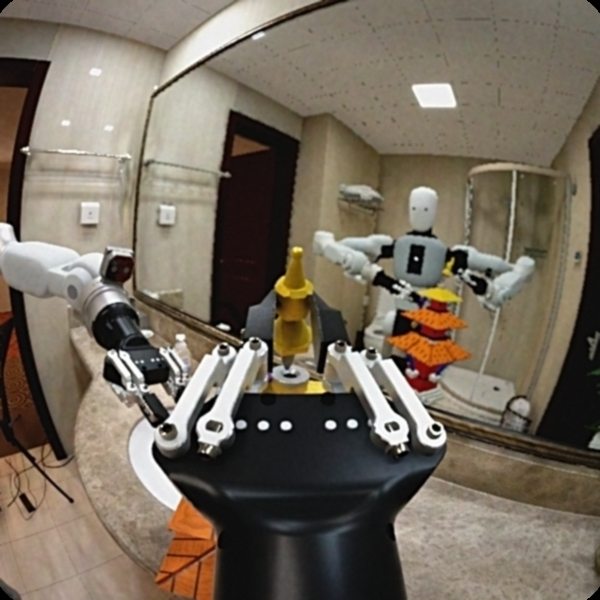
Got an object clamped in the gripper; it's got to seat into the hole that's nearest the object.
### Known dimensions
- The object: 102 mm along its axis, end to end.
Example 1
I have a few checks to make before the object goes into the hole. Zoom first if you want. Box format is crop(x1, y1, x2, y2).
crop(230, 310, 330, 410)
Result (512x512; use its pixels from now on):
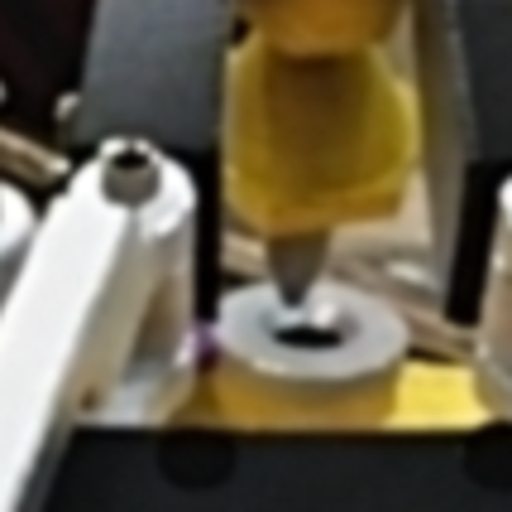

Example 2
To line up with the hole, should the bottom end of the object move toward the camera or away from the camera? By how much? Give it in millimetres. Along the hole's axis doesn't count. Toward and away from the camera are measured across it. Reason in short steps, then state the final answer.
Leading end at [292, 300], hole at [309, 325]
Gap along the axis ≈ 3.8 mm
Pushed straight in, it lands at [290, 322]
Its miss has a component of 0.5 px away from the camera
Scale that way ≈ 3.07 px/mm
Offset = 0.5 / 3.07 = 0.2 mm
Answer: 0.2 mm toward

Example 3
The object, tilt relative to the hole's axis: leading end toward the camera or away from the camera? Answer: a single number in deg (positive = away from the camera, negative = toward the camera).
+24

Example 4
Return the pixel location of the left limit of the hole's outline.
[260, 320]

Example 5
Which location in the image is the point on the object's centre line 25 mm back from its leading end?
[301, 186]

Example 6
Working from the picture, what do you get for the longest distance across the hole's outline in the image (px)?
97

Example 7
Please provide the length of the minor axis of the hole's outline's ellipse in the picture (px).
45

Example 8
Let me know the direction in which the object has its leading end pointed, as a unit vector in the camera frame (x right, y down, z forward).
[-0.09, 0.79, 0.61]

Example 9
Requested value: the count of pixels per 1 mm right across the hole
6.6

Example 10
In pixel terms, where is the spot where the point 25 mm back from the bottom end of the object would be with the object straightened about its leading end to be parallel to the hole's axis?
[304, 145]

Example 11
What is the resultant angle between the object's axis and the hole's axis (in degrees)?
24

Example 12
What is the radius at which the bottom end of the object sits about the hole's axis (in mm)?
2.9
